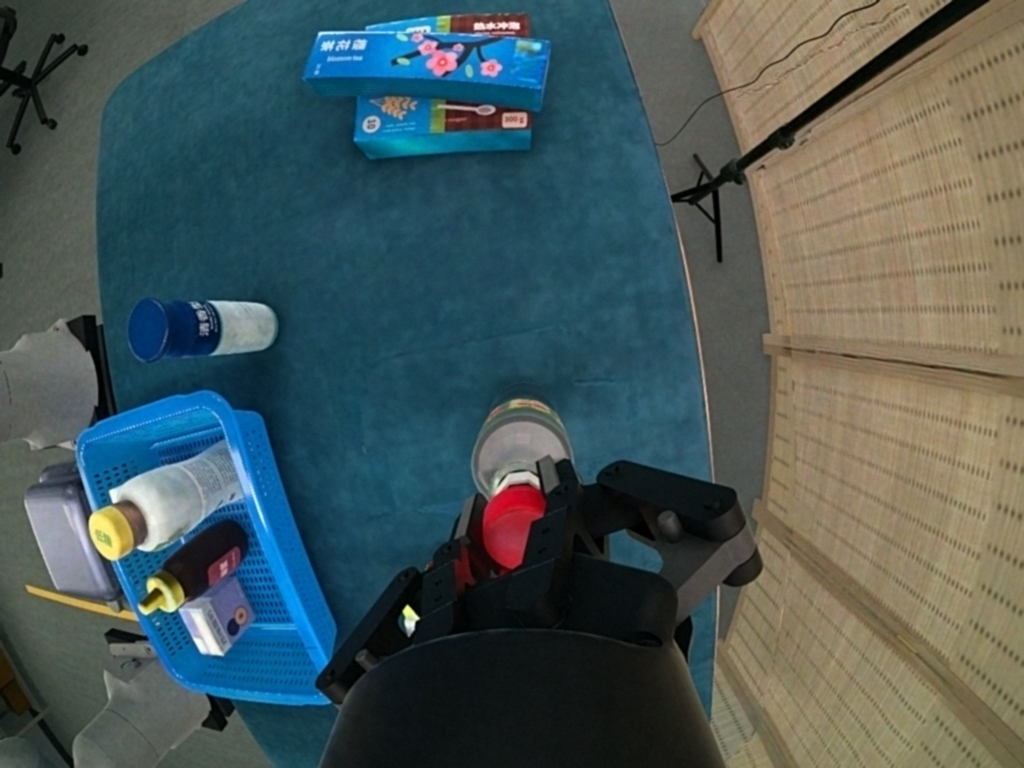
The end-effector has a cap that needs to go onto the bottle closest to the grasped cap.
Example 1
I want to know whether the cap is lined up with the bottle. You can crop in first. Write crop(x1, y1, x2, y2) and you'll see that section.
crop(440, 420, 580, 560)
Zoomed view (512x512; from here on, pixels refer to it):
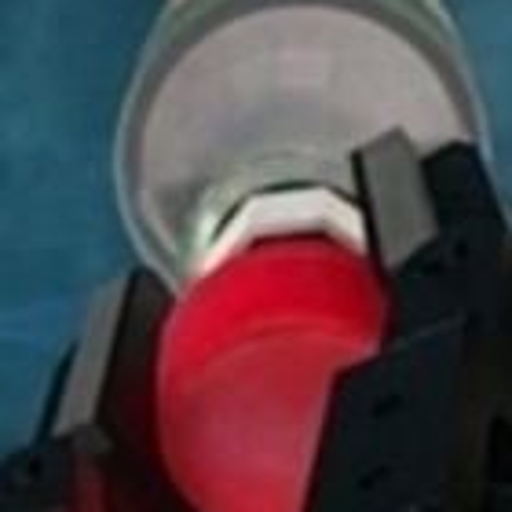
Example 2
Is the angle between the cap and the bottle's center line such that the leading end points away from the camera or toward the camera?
Toward
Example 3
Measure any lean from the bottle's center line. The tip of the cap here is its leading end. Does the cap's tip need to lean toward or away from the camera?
It needs to lean away from the camera.
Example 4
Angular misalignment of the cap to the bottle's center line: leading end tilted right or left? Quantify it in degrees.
1 degree left
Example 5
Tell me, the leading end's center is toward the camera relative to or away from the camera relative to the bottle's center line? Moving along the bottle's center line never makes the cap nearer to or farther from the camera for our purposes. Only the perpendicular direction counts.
Toward
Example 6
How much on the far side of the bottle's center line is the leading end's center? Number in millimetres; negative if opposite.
-4.8
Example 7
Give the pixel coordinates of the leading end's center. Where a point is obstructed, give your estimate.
(300, 365)
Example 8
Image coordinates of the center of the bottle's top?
(299, 308)
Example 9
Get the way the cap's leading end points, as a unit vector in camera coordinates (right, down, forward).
[0.01, -0.22, 0.98]
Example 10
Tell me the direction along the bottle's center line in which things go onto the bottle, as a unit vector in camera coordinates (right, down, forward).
[0.03, -0.12, 0.99]
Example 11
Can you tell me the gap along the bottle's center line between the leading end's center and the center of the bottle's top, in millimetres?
28.9
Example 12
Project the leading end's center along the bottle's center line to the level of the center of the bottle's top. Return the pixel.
(302, 273)
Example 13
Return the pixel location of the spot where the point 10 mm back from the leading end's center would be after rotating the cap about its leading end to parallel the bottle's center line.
(299, 403)
